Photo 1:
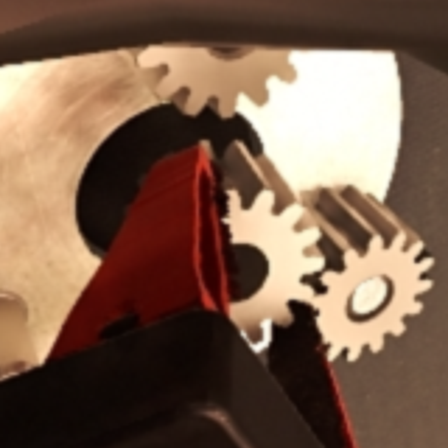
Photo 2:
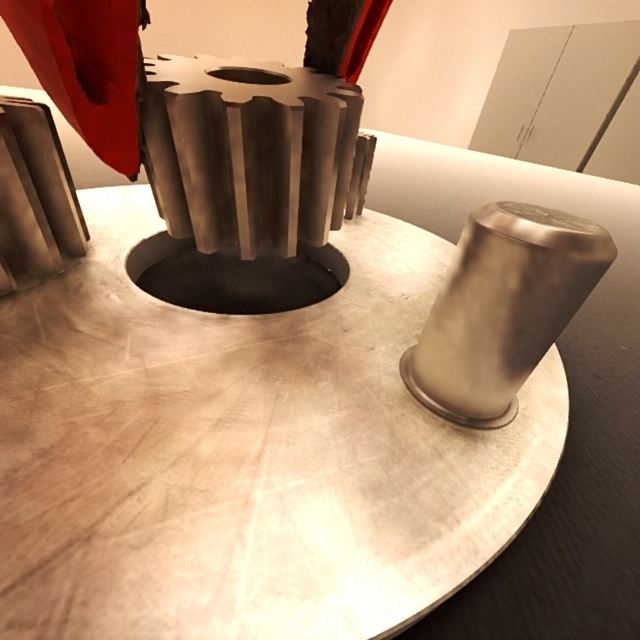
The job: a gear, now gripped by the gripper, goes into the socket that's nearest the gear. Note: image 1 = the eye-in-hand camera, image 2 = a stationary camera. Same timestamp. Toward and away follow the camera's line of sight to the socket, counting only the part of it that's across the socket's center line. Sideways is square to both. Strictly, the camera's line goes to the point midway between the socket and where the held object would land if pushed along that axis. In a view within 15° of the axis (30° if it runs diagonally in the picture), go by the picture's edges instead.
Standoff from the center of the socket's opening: 9.5 mm
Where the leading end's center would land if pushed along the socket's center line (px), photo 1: (193, 197)
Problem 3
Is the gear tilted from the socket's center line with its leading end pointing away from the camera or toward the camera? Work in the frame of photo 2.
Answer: Away
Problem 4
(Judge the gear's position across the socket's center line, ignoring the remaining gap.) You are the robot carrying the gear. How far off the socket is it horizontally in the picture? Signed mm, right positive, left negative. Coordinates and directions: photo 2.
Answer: +2.4 mm
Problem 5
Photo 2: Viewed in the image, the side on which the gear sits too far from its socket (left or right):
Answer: Right
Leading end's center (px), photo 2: (256, 209)
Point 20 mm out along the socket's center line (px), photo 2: (245, 164)
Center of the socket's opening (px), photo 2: (246, 255)
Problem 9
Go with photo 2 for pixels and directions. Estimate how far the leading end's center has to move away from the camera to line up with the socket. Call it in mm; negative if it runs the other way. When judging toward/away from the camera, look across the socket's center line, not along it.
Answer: -5.3
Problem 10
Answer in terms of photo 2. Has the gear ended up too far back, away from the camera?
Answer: Yes
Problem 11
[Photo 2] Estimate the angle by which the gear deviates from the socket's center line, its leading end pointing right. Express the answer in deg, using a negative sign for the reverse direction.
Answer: 3
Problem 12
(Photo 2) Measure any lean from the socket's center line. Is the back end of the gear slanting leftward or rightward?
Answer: It slants leftward.
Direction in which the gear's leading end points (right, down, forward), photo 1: [-0.29, -0.37, 0.88]
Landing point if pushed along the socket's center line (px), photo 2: (255, 246)
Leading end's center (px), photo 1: (208, 217)
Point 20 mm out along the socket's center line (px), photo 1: (207, 234)
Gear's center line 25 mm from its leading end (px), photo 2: (249, 79)
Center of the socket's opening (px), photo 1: (175, 191)
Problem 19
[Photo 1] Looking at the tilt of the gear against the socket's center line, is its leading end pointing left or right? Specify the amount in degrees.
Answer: Right, 6°
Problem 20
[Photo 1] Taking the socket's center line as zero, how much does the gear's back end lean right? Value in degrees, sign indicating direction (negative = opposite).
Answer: -6
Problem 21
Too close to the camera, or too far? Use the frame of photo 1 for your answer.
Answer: Too far.
